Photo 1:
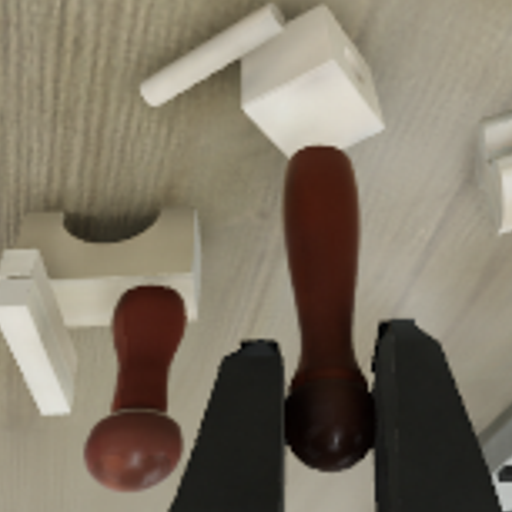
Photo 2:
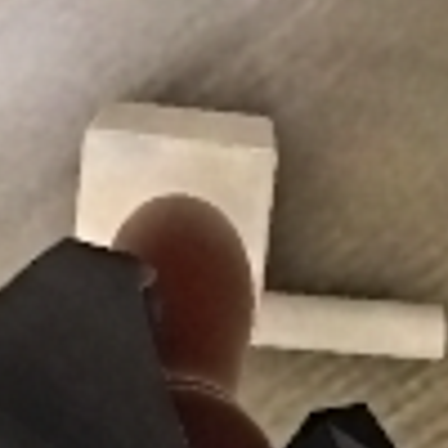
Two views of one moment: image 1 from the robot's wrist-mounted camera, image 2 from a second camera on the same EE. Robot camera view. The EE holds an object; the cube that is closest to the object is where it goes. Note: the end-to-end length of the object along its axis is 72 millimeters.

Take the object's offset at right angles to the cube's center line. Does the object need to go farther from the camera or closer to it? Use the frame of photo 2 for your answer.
Farther from the camera, by 3 mm.
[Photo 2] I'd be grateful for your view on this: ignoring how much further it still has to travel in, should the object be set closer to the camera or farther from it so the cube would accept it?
farther
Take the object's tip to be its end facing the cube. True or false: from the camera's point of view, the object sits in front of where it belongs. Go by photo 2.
True
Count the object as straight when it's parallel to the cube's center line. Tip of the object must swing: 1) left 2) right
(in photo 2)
2
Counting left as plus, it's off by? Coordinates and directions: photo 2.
-2 mm
